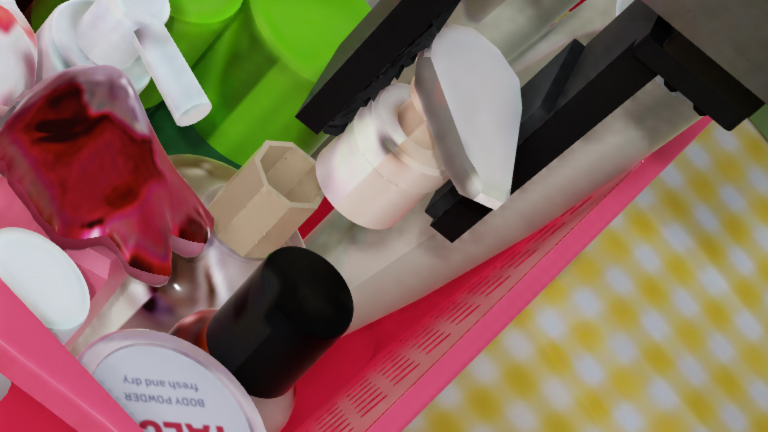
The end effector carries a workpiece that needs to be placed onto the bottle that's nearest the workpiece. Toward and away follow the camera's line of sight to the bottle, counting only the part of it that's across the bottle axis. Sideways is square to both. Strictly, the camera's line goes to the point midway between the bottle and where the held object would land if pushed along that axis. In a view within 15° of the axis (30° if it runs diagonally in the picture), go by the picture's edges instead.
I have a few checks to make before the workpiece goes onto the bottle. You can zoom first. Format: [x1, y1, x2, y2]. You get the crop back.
[200, 20, 600, 420]
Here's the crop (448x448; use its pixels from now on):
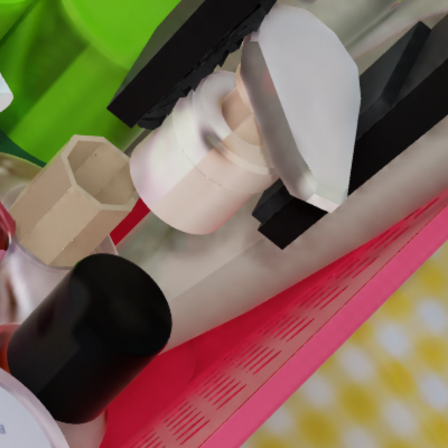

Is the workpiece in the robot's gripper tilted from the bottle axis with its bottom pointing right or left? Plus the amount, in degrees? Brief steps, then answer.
Bottom at (179, 186)
30 mm back along its center line: (261, 100)
If it were straight, that would be at (261, 101)
The difference has a component of 1.0 px left
At about 5.08 px/mm, that's 1.0 / 5.08 = 0.2 mm
Its top leans asin(0.2 / 30) = 0° that way
So: 0°

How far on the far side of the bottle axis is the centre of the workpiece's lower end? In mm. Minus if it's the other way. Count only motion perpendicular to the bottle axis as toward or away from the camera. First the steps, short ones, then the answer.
Bottom at (179, 186), bottle at (102, 173)
Gap along the axis ≈ 16.9 mm
Pushed straight on, it lands at (134, 231)
Its miss has a component of 19.7 px towards the camera
Scale that way ≈ 3.12 px/mm
Offset = 19.7 / 3.12 = 6.3 mm
So: -6.3

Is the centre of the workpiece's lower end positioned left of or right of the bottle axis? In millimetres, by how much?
13.1 mm right
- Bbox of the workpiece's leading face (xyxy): [129, 138, 227, 234]
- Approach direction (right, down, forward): [-0.55, 0.55, 0.63]
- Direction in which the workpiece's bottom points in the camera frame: [-0.55, 0.56, 0.63]
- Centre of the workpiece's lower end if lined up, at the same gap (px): (145, 127)
